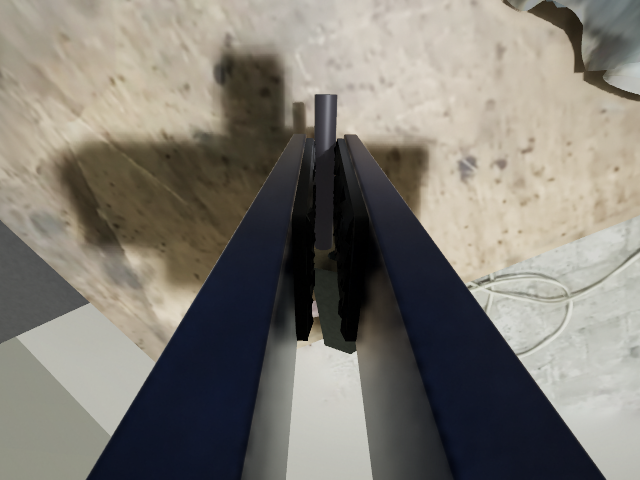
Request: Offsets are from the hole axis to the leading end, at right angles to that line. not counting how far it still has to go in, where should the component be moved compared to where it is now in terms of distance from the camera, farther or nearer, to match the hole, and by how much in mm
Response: nearer, 2 mm
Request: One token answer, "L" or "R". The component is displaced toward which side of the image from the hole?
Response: L
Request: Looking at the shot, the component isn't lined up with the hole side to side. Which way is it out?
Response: Left
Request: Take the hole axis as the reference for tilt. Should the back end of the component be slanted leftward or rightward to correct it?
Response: It should be slanted leftward.
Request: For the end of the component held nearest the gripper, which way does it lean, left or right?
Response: right
